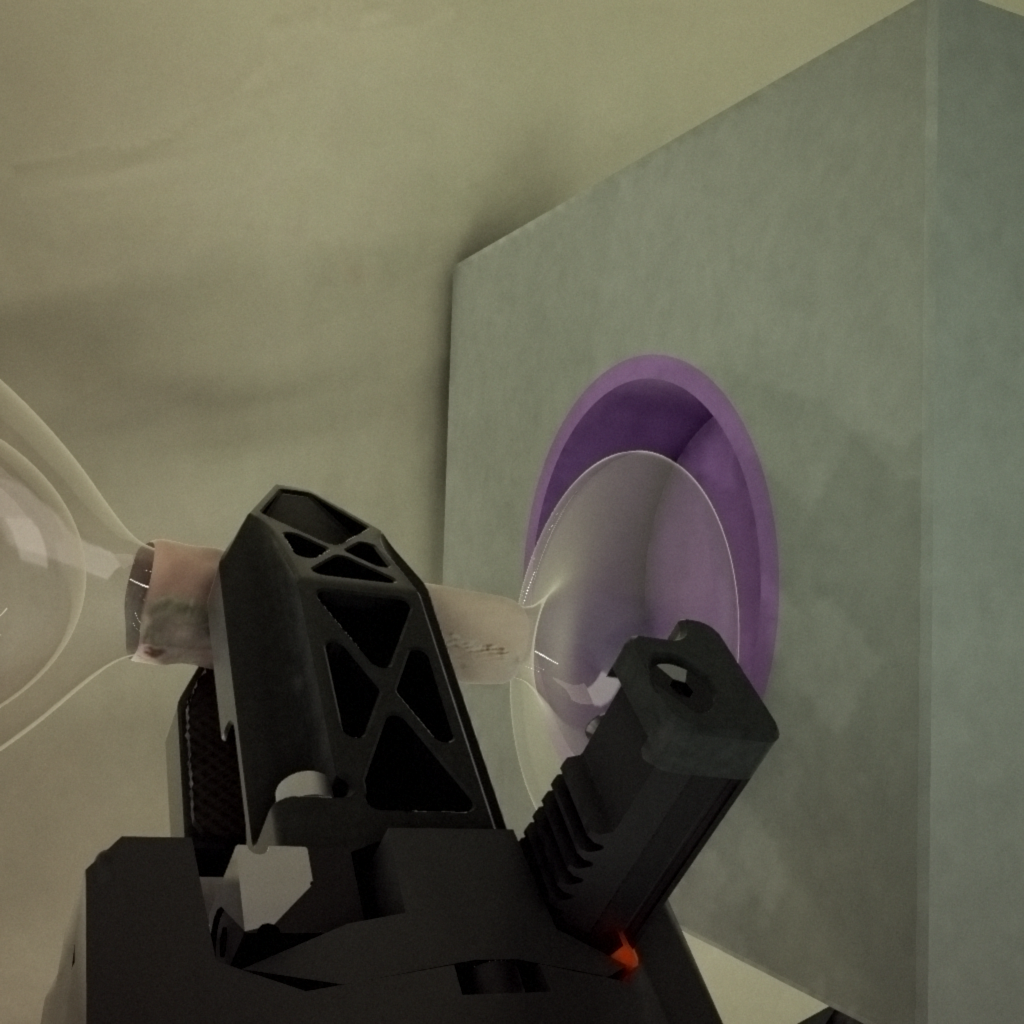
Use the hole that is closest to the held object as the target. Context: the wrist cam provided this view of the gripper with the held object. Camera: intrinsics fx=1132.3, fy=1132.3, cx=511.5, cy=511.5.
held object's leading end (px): (613, 652)
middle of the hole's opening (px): (627, 586)
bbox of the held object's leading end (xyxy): [519, 453, 740, 865]
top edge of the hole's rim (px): (628, 381)
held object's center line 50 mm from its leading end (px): (329, 621)
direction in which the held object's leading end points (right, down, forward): [0.89, 0.15, 0.43]
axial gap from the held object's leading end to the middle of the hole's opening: 4.8 mm
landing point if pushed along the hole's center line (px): (637, 652)
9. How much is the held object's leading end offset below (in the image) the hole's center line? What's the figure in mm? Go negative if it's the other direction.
11.4
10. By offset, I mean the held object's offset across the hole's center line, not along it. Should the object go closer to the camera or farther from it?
Farther
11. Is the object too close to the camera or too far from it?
Too close
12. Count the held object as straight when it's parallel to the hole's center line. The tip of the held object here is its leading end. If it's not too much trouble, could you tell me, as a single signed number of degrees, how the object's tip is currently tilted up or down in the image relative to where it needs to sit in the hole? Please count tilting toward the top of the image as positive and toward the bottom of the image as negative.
-5°
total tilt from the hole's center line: 5°
